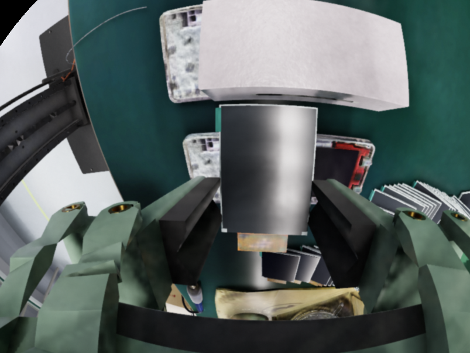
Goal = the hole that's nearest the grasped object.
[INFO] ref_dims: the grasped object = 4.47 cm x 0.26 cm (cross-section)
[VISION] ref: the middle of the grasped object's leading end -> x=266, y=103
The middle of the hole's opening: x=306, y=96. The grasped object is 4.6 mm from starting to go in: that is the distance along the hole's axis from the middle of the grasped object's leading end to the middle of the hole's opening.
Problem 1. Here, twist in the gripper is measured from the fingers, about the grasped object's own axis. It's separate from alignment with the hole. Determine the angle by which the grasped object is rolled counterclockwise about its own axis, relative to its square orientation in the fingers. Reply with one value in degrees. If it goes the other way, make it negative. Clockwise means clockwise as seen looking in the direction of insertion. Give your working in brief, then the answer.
Across its leading end, its midline runs from x=215, y=105 to x=317, y=106
Square in the fingers, that would run from x=215, y=104 to x=317, y=107
So it's rolled about 2° counterclockwise
=> +2
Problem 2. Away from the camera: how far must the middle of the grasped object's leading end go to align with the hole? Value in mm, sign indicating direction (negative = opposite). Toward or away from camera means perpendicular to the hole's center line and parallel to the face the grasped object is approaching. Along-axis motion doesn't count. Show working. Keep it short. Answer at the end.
Leading end at x=266, y=103, hole at x=306, y=96
Gap along the axis ≈ 4.6 mm
Pushed straight in, it lands at x=266, y=93
Its miss has a component of 1.7 px closer to the camera
Scale that way ≈ 0.47 px/mm
Offset = 1.7 / 0.47 = 3.6 mm
=> +3.6
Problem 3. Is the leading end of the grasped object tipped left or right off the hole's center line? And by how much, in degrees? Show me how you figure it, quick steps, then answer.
Leading end at x=266, y=103
50 mm back along its center line: x=264, y=212
If it were straight, that would be at x=265, y=213
The difference has a component of 1.4 px left
At about 2.11 px/mm, that's 1.4 / 2.11 = 0.7 mm
Its back end leans asin(0.7 / 50) = 1° that way, so its leading end points right
=> 1° right
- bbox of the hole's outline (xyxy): [255, 93, 353, 102]
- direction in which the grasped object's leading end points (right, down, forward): [0.01, -0.93, -0.36]
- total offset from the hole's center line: 17.9 mm
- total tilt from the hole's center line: 1°
